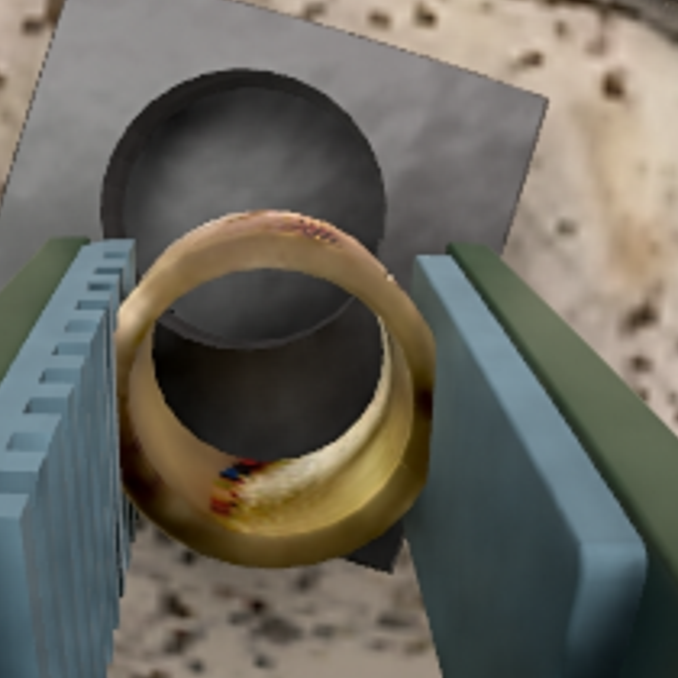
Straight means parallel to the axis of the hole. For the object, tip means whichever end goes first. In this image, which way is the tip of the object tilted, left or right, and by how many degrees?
Left, 5 degrees
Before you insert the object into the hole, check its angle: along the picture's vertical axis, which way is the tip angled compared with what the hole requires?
Up
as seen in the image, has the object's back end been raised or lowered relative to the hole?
it's been lowered.
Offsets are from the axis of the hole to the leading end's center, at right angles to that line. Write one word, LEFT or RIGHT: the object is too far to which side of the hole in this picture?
RIGHT
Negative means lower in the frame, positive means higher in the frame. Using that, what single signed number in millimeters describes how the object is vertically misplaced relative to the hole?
-13.3 mm
